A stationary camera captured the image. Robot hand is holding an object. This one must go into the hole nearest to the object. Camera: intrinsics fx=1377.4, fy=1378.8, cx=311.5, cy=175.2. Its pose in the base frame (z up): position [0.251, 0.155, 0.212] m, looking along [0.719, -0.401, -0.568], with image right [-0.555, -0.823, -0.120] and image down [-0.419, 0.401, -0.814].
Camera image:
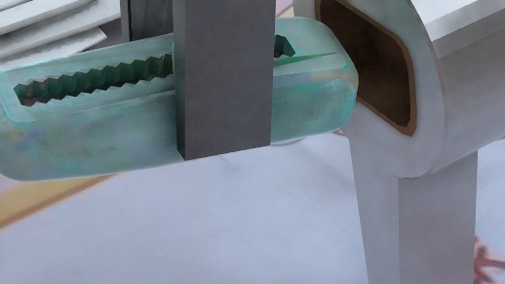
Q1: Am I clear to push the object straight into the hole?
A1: No. Tilt the object's tail end 13 degrees toward the bottom of the picture and 2 degrees toward the viewer, pivoting on its leading end. Roll it 7 degrees anticlockwise, as seen from its tail end. Move the object 2.0 mm away from the viewer. Then guide it straight in.
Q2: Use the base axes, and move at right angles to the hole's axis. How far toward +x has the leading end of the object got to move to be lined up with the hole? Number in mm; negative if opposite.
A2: +1.3
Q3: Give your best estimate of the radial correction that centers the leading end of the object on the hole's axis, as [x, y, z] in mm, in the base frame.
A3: [1.3, 0.0, -1.6]
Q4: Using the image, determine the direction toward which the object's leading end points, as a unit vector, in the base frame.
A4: [-0.16, -0.97, -0.16]
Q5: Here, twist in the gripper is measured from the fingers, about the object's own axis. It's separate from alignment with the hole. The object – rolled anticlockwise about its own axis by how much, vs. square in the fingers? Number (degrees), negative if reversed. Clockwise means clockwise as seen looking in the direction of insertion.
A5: -11
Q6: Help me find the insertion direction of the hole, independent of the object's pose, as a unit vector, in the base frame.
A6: [0.00, -1.00, 0.00]
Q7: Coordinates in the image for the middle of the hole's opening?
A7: x=364, y=60
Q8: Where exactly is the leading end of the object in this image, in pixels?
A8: x=343, y=66
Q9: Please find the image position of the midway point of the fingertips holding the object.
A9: x=194, y=103
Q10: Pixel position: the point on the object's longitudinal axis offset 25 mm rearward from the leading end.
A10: x=222, y=88
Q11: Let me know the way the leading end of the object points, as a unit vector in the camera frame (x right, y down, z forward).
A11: [0.91, -0.19, 0.37]
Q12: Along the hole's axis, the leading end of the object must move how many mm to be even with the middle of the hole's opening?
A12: 5.5 mm
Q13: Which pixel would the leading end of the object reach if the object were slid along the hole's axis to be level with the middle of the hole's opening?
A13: x=367, y=55
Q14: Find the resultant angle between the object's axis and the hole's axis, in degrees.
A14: 13
